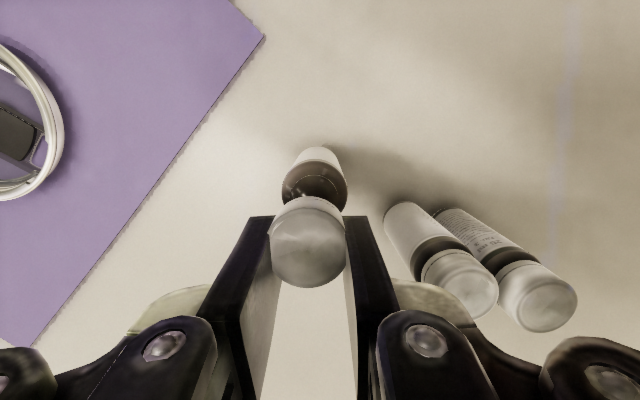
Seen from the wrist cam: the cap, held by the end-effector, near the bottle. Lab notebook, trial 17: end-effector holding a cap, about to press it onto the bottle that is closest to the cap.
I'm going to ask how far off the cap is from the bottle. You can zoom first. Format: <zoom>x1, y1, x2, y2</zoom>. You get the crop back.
<zoom>230, 150, 360, 280</zoom>
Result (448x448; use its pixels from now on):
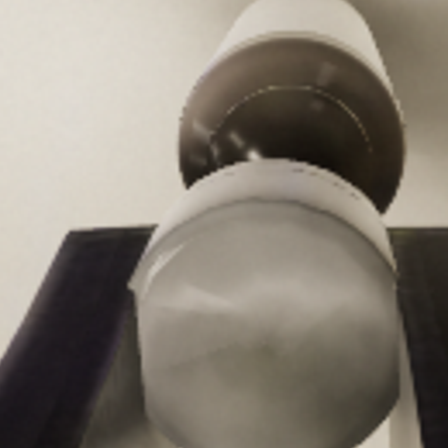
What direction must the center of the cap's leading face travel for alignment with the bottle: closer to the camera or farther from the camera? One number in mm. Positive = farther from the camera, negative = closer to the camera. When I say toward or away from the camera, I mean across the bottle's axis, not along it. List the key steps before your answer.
Leading end at (273, 283), bottle at (289, 178)
Gap along the axis ≈ 12.4 mm
Pushed straight on, it lands at (279, 233)
Its miss has a component of 56.6 px farther from the camera
Scale that way ≈ 9.99 px/mm
Offset = 56.6 / 9.99 = 5.7 mm
Final answer: -5.7
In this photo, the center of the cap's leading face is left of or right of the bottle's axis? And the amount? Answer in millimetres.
Left, 0.4 mm
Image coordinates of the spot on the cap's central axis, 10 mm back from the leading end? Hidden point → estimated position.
(267, 327)
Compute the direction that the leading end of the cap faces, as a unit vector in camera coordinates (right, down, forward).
[0.01, -0.22, 0.98]
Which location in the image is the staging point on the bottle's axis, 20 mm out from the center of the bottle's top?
(281, 252)
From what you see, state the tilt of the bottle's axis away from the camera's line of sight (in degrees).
16°
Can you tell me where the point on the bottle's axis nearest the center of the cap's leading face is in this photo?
(284, 219)
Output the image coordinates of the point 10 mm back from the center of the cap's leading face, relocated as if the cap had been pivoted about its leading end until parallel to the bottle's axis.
(267, 335)
